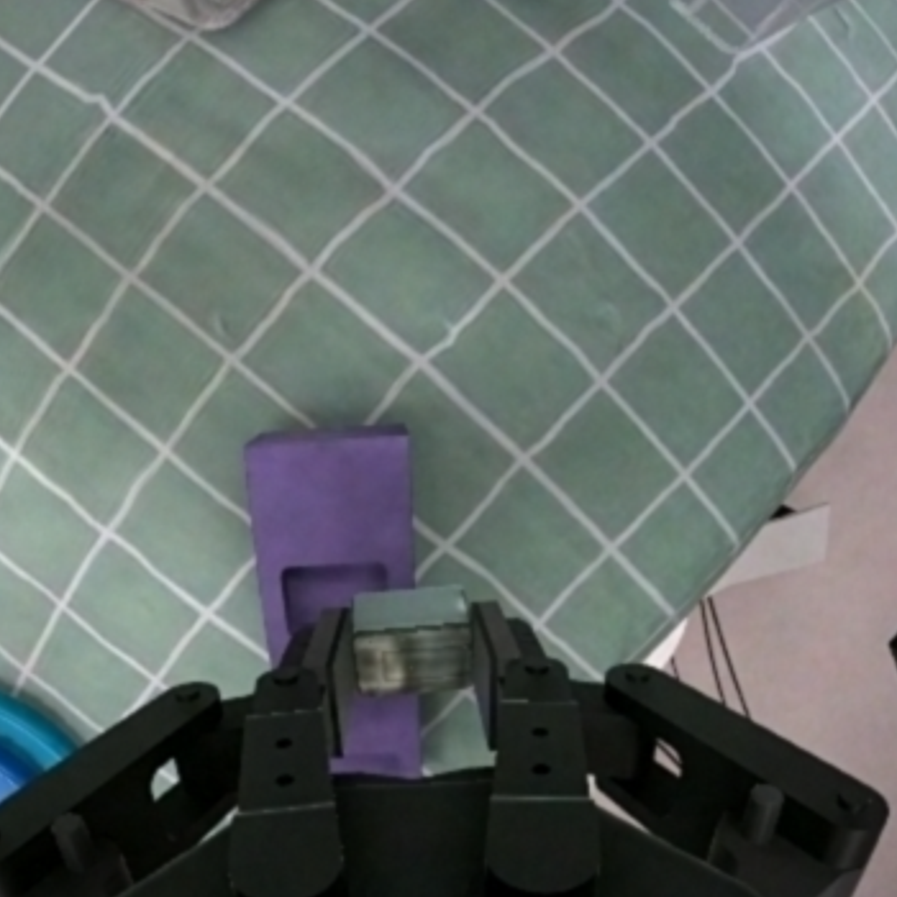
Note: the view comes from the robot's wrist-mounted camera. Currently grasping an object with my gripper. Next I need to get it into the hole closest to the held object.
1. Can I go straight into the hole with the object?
No. Tilt the object's tail end 11 deg closer to the camera, pivoting on its leading end. Roll it 2 deg clockwise, as seen from its tail end. Shift the object 21.4 mm left and 2.7 mm farther from the camera. Then push it straight in.

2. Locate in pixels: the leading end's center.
[409, 620]

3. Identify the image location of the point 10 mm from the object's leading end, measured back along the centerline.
[411, 642]

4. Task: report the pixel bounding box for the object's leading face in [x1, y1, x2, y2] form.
[349, 582, 465, 656]

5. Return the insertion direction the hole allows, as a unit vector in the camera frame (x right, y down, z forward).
[-0.08, -0.36, 0.93]

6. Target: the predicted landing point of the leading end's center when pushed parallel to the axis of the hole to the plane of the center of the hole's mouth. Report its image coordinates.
[405, 593]

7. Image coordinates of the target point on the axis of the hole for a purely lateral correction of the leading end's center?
[332, 629]
